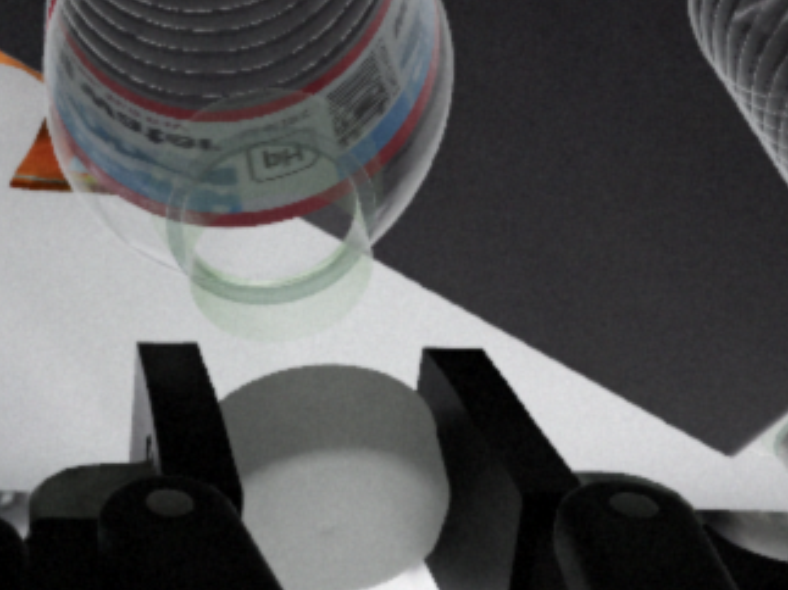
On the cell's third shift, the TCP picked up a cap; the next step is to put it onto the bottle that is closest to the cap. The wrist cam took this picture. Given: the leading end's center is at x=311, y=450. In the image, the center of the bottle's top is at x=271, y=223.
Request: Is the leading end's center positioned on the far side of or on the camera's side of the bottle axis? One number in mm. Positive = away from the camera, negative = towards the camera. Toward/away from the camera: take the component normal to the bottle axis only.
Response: -0.3

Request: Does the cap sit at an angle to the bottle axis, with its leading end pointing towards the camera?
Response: Yes
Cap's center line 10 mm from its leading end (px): x=324, y=520
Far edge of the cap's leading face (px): x=324, y=525
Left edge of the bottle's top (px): x=167, y=242
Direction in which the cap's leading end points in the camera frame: [-0.04, -0.71, 0.70]
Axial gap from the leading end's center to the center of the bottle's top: 45.3 mm
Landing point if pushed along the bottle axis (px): x=271, y=221
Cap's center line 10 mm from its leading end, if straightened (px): x=322, y=514
